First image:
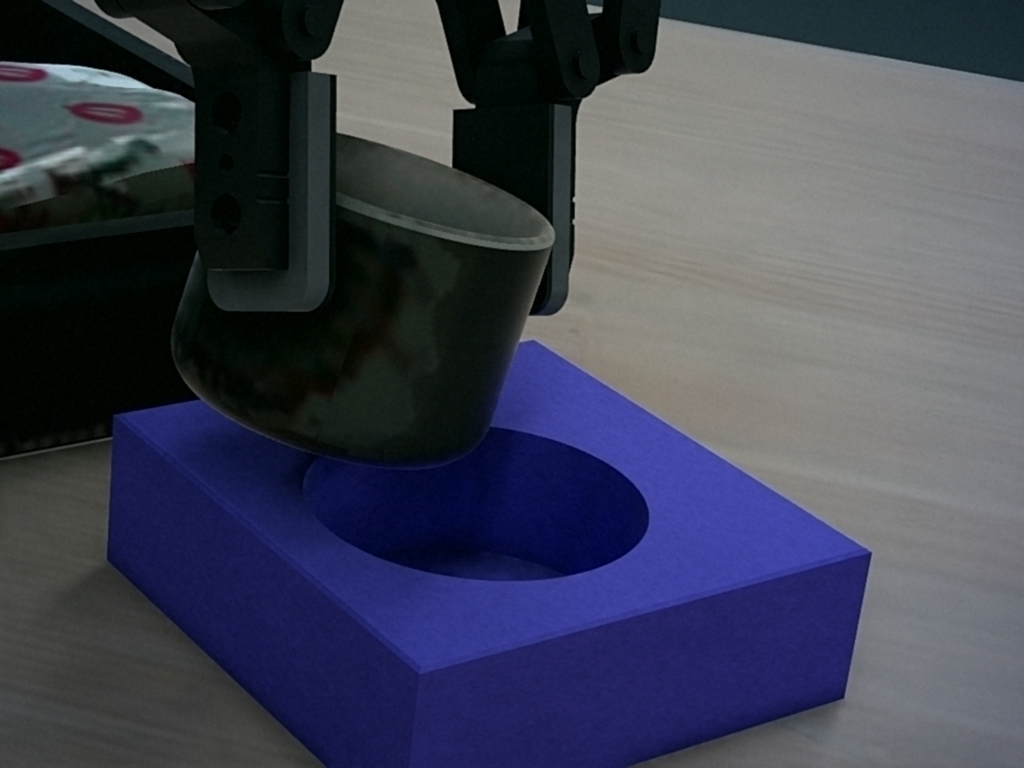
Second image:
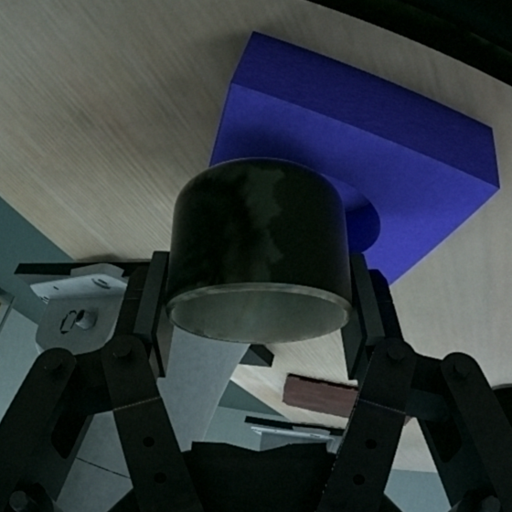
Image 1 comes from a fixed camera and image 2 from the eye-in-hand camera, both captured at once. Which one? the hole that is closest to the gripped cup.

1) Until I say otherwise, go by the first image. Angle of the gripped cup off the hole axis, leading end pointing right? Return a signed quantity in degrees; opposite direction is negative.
-12
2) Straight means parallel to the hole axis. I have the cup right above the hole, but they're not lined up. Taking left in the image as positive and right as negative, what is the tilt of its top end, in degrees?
-12°
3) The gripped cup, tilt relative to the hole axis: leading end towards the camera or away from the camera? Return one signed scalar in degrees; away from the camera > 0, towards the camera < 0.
-8
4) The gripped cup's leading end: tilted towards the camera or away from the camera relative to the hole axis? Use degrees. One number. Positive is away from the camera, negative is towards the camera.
-8
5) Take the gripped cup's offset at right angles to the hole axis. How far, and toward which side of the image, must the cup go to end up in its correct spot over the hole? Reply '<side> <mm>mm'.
right 29mm
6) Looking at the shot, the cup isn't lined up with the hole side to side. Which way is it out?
Left
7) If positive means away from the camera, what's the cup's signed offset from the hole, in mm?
+4 mm
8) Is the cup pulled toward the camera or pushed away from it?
pushed
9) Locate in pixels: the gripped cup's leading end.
(320, 412)
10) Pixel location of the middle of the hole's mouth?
(477, 497)
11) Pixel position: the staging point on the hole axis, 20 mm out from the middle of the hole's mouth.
(489, 394)
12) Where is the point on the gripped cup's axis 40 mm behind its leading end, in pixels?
(388, 199)
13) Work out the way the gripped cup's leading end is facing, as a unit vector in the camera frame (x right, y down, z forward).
[-0.31, 0.91, 0.26]
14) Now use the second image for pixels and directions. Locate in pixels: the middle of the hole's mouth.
(304, 220)
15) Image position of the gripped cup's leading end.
(259, 199)
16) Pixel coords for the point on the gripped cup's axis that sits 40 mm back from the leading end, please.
(258, 309)
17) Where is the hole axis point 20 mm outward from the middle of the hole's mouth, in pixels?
(294, 263)
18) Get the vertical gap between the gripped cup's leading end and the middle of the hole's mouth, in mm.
12 mm
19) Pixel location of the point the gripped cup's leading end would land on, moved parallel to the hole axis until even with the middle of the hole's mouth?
(266, 174)
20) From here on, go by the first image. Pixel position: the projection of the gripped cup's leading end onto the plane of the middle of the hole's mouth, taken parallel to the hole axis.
(315, 472)
